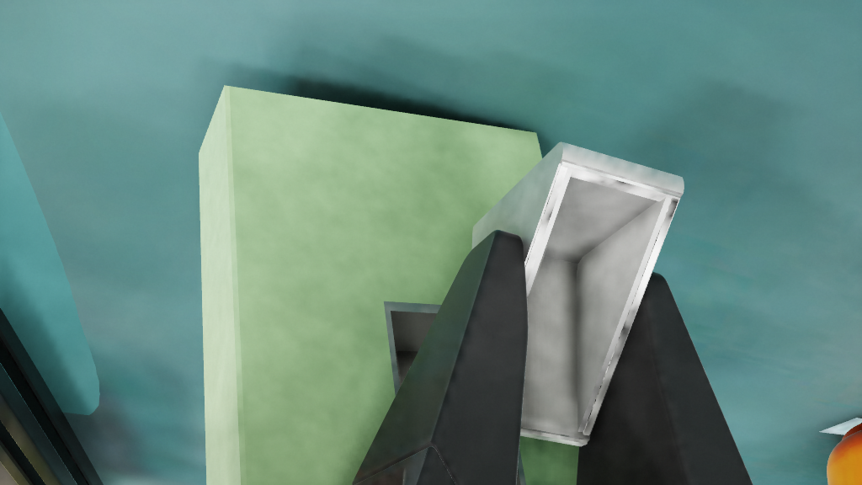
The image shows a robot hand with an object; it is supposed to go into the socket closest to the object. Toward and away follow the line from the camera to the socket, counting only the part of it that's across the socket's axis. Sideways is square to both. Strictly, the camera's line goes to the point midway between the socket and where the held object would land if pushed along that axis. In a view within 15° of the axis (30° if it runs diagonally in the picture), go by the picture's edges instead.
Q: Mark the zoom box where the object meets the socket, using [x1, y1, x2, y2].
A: [370, 135, 720, 485]
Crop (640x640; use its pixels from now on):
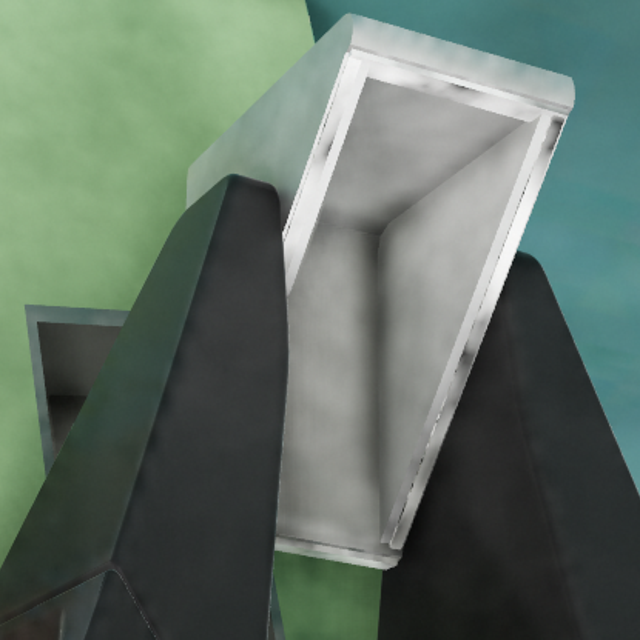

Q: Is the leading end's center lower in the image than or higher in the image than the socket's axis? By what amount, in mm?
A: higher, 1.0 mm

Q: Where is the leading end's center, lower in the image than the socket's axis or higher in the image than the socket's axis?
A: higher

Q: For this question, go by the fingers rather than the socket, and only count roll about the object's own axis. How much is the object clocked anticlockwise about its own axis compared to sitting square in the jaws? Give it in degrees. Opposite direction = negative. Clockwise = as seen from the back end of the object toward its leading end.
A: 1

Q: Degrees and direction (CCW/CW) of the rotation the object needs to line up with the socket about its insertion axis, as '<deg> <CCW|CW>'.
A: 10 CCW

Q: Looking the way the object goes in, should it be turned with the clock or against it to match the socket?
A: Against it

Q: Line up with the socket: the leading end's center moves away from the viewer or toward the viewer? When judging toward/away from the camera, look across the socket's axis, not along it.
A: toward

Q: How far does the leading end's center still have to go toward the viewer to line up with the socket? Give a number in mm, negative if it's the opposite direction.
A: 2.0

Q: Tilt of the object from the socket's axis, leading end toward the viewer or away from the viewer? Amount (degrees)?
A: away, 5 degrees

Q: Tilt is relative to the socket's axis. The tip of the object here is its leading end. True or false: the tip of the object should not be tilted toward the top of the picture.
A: True
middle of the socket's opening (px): (155, 487)
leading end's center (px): (283, 364)
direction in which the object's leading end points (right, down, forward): [-0.38, 0.40, 0.83]
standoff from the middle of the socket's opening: 23.2 mm
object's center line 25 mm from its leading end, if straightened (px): (454, 219)
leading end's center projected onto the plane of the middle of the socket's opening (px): (162, 467)
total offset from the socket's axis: 2.2 mm
